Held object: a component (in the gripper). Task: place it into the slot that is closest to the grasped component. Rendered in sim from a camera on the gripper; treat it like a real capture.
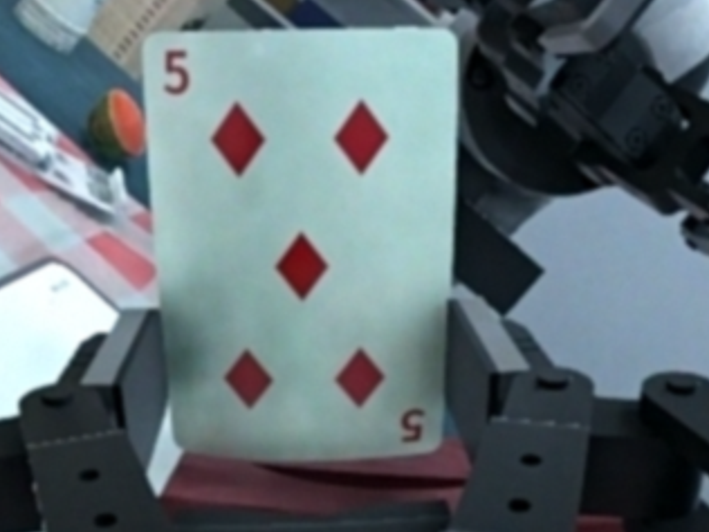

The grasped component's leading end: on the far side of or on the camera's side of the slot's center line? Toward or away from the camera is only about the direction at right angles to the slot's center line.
Camera's side
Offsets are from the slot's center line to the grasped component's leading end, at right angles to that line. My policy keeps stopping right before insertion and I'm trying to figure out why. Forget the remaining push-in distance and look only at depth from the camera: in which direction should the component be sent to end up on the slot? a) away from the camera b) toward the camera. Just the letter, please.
a
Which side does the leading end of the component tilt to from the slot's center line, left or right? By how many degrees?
4 deg right
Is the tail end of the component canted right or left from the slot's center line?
Left
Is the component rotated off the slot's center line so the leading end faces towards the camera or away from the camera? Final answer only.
Away
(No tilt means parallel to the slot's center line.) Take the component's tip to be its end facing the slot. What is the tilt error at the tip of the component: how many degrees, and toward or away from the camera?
14° away from the camera
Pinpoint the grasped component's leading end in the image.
(305, 456)
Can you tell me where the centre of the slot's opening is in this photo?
(393, 482)
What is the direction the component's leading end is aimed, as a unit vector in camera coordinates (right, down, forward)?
[0.01, 0.97, 0.23]
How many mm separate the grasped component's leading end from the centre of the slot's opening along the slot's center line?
5.8 mm
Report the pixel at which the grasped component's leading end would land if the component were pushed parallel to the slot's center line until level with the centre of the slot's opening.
(303, 482)
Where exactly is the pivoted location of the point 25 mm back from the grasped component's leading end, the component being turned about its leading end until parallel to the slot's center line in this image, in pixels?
(315, 341)
